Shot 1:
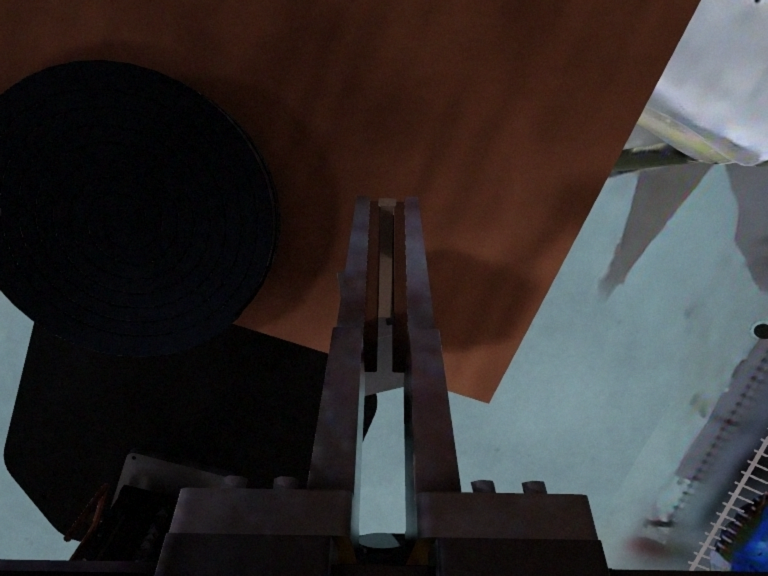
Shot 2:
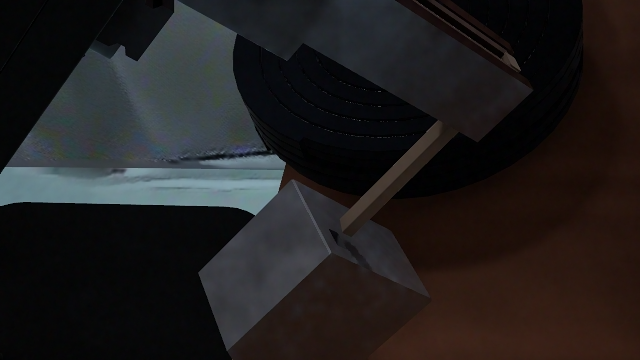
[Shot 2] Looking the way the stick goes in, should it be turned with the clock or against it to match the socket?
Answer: Against it
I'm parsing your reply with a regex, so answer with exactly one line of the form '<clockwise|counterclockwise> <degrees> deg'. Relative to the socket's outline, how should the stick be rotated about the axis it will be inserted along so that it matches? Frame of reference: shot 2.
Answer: counterclockwise 13 deg
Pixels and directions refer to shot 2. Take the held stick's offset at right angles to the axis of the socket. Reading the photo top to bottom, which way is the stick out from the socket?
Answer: Toward the top
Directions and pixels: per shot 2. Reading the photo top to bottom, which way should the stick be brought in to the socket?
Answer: Toward the bottom
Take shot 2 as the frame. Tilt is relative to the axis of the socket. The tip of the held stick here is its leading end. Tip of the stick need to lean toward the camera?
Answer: Yes
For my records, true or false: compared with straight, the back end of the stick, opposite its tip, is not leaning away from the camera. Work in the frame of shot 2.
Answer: True
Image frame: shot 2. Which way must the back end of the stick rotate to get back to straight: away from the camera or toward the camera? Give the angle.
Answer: Away from the camera, 11°
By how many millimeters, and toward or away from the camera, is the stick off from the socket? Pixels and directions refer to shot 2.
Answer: 3.6 mm away from the camera.
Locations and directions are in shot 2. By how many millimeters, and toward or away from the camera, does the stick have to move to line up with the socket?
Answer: 3.6 mm toward the camera.
